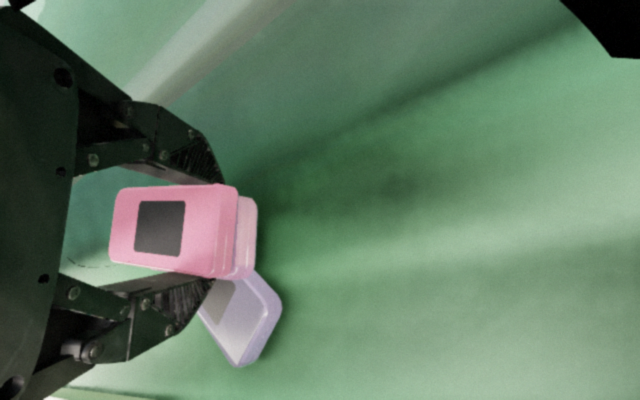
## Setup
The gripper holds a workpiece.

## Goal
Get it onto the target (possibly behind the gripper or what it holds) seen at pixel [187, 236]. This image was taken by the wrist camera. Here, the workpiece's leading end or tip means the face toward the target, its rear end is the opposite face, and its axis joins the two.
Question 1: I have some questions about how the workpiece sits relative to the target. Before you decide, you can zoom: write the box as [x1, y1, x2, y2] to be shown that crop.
[80, 110, 260, 290]
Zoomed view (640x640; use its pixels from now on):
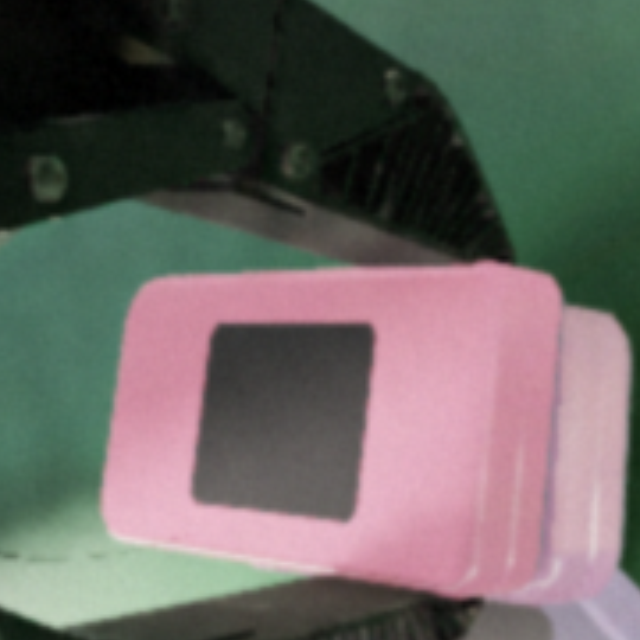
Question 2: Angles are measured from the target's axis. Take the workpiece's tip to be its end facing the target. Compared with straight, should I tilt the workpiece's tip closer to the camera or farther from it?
Closer to the camera.
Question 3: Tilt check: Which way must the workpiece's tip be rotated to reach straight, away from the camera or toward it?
The tip must be rotated 7° toward the camera.
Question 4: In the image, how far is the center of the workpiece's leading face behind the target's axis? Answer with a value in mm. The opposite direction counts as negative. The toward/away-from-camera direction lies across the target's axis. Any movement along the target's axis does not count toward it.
-3
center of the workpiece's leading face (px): [353, 420]
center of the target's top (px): [383, 450]
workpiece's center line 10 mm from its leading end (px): [305, 418]
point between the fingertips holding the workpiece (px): [446, 425]
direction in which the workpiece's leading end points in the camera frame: [0.47, 0.13, 0.87]
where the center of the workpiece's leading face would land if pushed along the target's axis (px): [394, 423]
